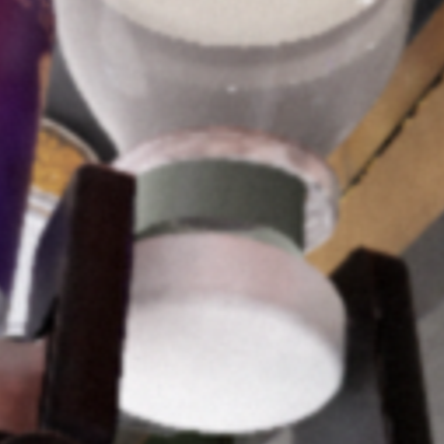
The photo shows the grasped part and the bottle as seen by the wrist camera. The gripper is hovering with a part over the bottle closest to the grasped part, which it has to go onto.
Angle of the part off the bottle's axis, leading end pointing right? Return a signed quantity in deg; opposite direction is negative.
1
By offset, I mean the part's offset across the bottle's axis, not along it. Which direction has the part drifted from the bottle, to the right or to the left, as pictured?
It has drifted to the left.
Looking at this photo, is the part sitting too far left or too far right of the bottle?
It's sitting too far left.
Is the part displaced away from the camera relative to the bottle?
No
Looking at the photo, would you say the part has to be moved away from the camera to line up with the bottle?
Yes
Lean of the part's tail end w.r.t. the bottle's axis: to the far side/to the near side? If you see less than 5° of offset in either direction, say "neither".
near side
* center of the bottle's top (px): (222, 218)
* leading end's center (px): (210, 311)
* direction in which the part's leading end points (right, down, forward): [0.12, -0.81, 0.58]
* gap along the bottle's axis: 19.5 mm
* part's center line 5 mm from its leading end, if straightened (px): (207, 347)
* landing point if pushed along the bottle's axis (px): (218, 184)
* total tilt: 8°
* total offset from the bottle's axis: 9.9 mm
